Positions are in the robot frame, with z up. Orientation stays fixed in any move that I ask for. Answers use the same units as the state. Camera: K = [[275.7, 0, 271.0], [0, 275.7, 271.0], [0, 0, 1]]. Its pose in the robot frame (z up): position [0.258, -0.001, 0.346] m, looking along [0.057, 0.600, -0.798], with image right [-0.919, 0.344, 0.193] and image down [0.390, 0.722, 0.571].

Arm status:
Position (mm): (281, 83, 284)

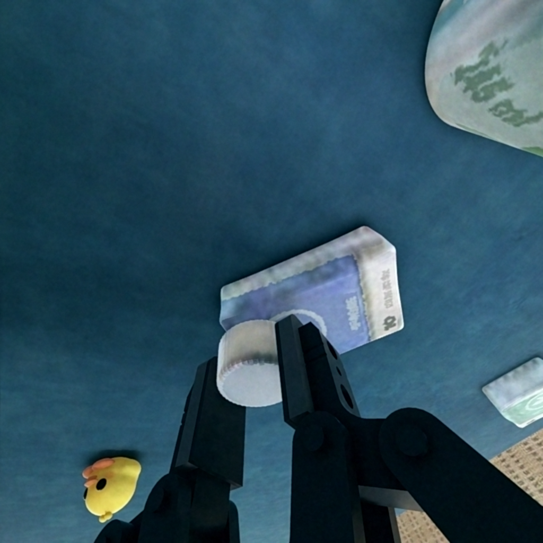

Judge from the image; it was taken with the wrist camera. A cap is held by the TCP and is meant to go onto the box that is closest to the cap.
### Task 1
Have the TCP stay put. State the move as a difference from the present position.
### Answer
(0, 0, 0)
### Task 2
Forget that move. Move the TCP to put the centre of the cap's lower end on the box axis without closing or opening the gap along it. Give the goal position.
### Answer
(255, 98, 284)
